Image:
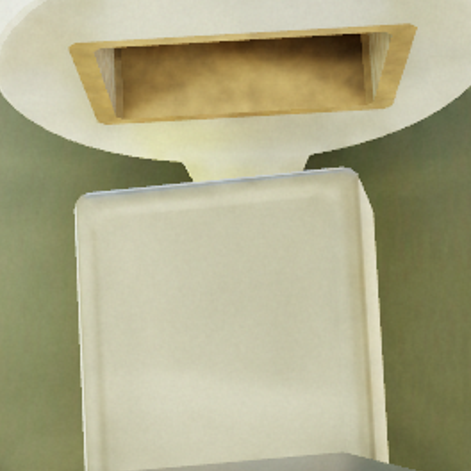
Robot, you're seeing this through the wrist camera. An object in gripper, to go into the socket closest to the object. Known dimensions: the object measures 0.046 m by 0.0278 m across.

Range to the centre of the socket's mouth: 18.2 cm
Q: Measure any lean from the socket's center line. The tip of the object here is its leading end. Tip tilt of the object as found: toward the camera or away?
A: As found, the tip is tilted 6° toward the camera.
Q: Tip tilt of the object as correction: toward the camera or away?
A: As correction, the tip should be tilted 6° away from the camera.
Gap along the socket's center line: 19.8 mm
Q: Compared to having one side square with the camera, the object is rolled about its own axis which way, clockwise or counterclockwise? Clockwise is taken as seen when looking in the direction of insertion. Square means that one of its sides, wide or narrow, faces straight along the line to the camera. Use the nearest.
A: Counterclockwise
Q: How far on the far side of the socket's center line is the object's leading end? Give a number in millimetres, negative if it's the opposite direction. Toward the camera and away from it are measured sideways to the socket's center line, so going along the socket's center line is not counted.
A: 2.6
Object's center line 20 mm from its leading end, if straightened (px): x=235, y=312
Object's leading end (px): x=229, y=196
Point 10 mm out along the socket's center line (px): x=246, y=134
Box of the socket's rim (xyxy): [92, 31, 393, 119]
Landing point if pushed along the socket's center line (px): x=223, y=86
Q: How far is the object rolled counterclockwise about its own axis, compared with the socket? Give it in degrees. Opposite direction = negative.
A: 11
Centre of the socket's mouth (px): x=243, y=79
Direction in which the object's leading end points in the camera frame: [-0.05, -1.00, 0.07]
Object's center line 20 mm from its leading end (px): x=235, y=314
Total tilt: 6 deg
